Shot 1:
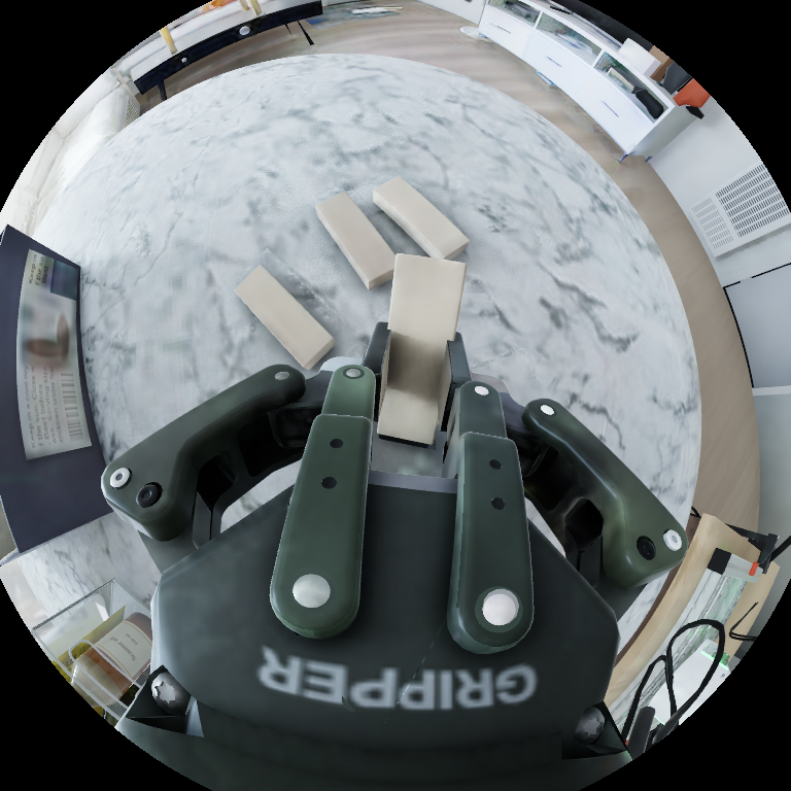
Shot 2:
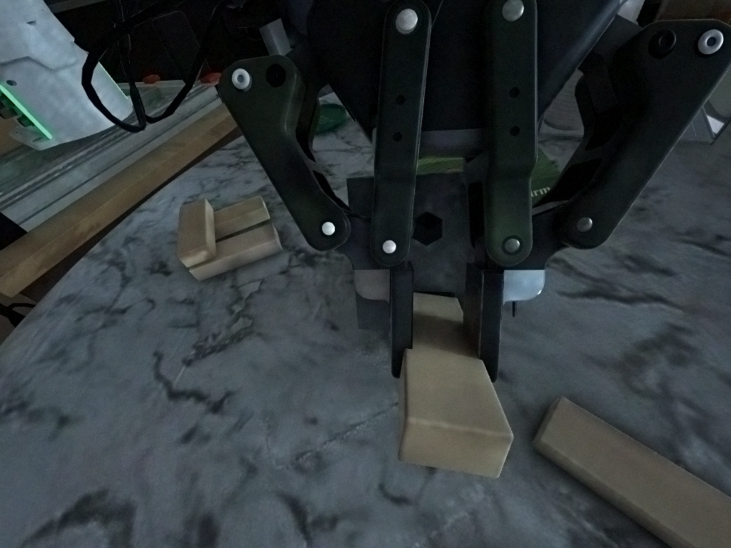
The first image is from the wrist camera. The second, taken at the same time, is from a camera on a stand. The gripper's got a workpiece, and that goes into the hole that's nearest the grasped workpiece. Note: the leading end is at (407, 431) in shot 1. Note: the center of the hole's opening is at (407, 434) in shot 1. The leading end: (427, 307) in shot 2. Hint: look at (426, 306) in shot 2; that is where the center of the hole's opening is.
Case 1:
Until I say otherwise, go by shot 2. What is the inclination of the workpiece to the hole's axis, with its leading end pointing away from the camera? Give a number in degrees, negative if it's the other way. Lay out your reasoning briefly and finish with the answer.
If it were straight, the workpiece would be seen about 26° from end-on
It's seen about 27° from end-on
Its rear end leans 27 - 26 = 1° away from the camera, so its leading end points towards the camera
=> -1

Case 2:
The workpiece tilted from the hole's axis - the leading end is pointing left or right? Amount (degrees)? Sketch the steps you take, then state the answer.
Leading end at (427, 307)
50 mm back along its center line: (440, 378)
If it were straight, that would be at (422, 375)
The difference has a component of 18.0 px right
At about 3.23 px/mm, that's 18.0 / 3.23 = 5.6 mm
Its rear end leans asin(5.6 / 50) = 6° that way, so its leading end points left
=> left, 6°

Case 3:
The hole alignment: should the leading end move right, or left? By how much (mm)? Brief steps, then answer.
Leading end at (427, 307), hole at (426, 306)
Gap along the axis ≈ 1.7 mm
Pushed straight in, it lands at (427, 306)
Its miss has a component of 1.5 px right
Scale that way ≈ 2.13 px/mm
Offset = 1.5 / 2.13 = 0.7 mm
=> left, 0.7 mm

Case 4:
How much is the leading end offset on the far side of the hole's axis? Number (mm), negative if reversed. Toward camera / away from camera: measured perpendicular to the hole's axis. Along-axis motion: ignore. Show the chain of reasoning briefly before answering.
Shot 2: leading end at (427, 307), hole at (426, 306)
Shot 1: leading end at (407, 431), hole at (407, 434)
Let g be the gap along the axis, d the offset away from shot 2's camera, and s the offset to the right in shot 2
s ≈ 0.7 mm
In shot 2 it looks 0.6 mm out along the axis: 0.43 g + 0.9 d = 0.6
In shot 1 it looks 1.3 mm out along the axis: 0.82 g + 0.56 d - 0.05 s = 1.3
Solving: g = 1.7 mm, d = -0.2 mm
=> -0.2

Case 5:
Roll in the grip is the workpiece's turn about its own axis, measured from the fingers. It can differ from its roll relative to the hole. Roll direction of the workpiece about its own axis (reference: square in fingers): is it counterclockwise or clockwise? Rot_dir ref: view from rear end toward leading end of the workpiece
clockwise

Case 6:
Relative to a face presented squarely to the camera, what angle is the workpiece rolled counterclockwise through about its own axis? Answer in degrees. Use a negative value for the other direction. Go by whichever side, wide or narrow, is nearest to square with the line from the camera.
-19

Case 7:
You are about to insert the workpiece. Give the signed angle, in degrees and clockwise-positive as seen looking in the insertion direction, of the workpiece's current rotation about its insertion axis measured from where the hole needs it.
+9°

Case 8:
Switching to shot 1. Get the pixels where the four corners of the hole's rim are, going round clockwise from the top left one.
(381, 419), (434, 430), (436, 450), (378, 438)

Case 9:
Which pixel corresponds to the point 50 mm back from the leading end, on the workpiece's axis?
(423, 322)

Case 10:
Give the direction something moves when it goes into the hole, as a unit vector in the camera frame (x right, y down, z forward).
[-0.22, 0.86, 0.47]

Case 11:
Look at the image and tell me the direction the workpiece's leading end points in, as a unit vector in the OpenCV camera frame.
[-0.11, 0.88, 0.45]

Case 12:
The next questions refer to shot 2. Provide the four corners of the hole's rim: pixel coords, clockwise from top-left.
(398, 290), (455, 292), (453, 321), (399, 319)

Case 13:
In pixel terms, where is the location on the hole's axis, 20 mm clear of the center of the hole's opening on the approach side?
(424, 326)

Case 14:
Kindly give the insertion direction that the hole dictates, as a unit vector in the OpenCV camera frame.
[0.22, -0.33, 0.92]

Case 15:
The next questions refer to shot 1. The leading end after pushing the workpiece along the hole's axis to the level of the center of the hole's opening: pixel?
(406, 434)

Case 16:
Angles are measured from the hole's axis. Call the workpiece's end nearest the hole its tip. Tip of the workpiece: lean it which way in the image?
Left
